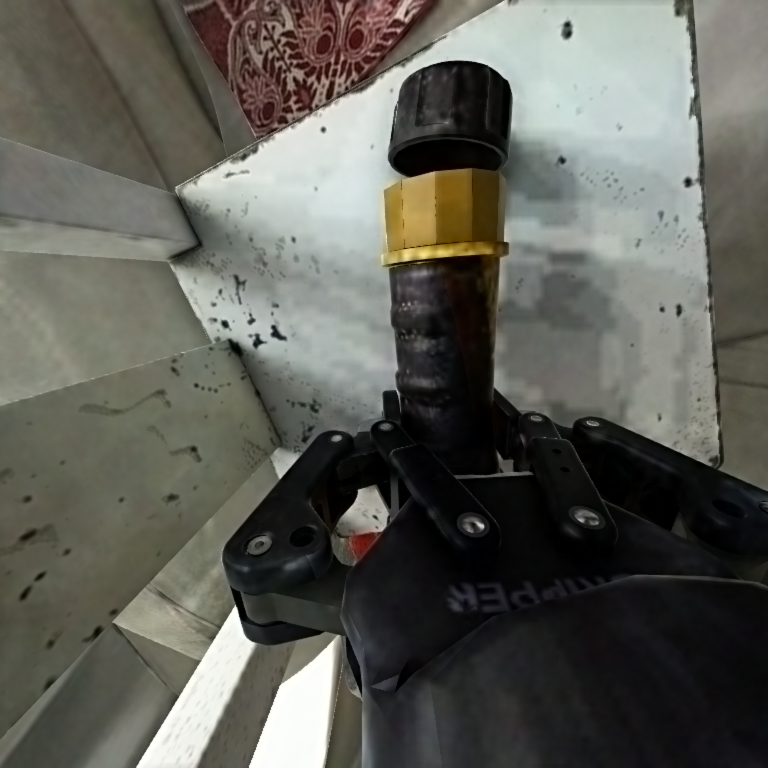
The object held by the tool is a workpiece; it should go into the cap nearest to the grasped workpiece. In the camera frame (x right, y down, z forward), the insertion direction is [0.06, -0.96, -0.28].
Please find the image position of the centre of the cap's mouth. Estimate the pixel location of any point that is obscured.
(445, 164)

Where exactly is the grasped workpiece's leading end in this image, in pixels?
(441, 189)

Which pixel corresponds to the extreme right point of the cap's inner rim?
(501, 164)

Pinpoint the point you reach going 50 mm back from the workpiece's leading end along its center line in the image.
(444, 320)

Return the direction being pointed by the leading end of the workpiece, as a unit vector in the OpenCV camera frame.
[-0.08, -0.95, -0.30]

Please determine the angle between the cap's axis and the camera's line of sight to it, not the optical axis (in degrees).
71°

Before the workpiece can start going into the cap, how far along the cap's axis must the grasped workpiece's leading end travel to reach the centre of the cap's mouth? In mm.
17.3 mm

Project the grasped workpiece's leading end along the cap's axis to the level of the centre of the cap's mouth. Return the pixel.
(446, 136)

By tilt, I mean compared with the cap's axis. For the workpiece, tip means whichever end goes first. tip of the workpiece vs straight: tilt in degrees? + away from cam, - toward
-2°

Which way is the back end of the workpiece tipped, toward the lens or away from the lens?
Away from the lens

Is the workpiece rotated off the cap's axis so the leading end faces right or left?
Left

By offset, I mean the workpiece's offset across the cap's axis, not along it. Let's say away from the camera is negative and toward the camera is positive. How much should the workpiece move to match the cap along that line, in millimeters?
-25.8 mm

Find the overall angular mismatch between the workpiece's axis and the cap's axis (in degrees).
8°
